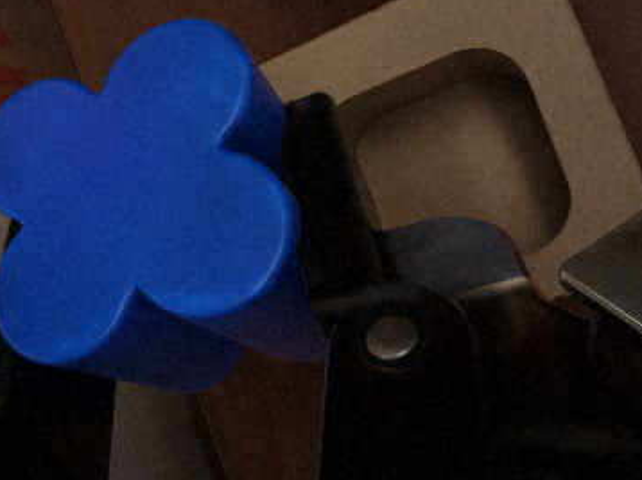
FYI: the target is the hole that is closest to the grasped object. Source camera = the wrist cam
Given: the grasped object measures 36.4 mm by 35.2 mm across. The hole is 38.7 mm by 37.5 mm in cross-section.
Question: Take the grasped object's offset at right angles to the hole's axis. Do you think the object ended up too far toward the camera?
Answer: No

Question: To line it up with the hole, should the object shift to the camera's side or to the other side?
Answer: the camera's side

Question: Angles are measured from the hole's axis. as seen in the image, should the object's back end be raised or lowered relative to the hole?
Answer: it should be lowered.

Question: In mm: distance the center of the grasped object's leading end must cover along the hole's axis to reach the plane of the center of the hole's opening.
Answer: Unclear from nearly end-on: roughly 31 to 47 mm. A side view would help.

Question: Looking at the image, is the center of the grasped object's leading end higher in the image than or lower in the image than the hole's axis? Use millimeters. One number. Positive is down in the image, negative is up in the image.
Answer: 19.0

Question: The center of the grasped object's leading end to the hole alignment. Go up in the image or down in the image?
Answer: Up

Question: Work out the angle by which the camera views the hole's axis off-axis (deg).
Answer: 13

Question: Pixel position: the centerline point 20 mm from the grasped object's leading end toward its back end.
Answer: [182, 231]

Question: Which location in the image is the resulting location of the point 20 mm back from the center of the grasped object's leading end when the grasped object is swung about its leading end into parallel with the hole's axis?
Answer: [165, 266]

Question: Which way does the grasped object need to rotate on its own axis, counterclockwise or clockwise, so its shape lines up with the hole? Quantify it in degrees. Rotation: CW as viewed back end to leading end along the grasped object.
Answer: 1° clockwise

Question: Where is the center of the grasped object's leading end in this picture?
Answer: [231, 264]

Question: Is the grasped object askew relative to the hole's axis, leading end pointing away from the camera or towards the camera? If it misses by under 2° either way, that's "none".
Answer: Away

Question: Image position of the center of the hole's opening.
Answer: [433, 171]
